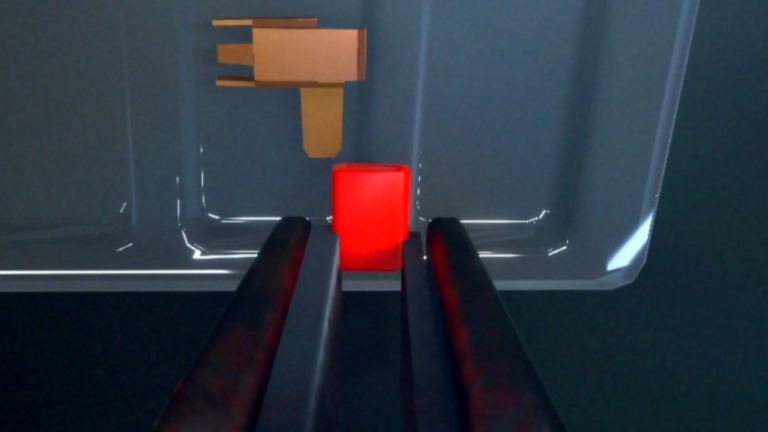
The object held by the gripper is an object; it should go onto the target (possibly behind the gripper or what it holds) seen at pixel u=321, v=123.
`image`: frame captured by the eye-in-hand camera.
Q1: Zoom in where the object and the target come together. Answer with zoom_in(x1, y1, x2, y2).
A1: zoom_in(190, 20, 580, 410)
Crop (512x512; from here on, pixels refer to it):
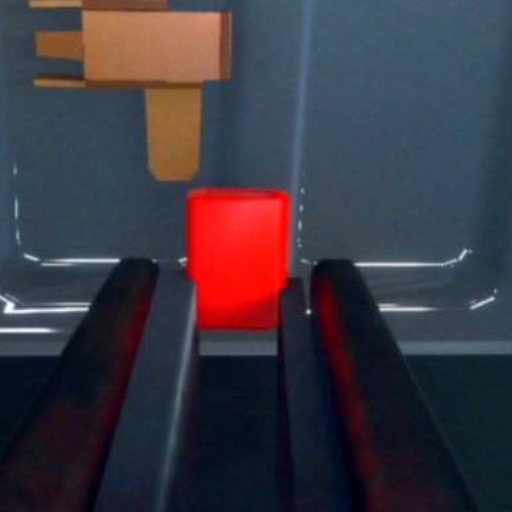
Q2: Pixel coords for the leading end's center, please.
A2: (237,250)
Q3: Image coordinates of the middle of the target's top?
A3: (173,135)
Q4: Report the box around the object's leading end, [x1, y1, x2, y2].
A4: [188, 184, 287, 314]
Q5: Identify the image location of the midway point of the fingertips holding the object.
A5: (236,382)
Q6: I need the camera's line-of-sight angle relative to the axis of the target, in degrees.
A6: 13
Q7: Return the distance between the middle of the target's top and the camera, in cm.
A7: 7.6 cm
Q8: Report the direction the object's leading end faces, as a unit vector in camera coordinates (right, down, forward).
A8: [0.00, -0.30, 0.95]
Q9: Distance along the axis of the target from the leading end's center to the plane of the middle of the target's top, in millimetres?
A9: Unclear when looking along the axis: probably 0 to 6 mm. A look from the side would help.
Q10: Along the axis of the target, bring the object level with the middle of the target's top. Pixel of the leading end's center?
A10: (231,235)
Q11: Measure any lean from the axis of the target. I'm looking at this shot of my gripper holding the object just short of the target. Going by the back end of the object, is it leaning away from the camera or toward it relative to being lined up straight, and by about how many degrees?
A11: Toward the camera, 5°
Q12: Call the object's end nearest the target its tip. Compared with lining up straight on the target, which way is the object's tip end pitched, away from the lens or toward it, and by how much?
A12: Away from the lens, 5°
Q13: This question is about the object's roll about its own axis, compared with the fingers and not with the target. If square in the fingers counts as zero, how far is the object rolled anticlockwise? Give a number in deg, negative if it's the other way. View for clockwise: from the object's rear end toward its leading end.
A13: -1
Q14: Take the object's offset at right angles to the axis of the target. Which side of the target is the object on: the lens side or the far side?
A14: the far side
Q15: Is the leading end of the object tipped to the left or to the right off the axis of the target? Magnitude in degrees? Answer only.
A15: 7° right
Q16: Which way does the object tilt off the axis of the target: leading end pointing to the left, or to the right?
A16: right
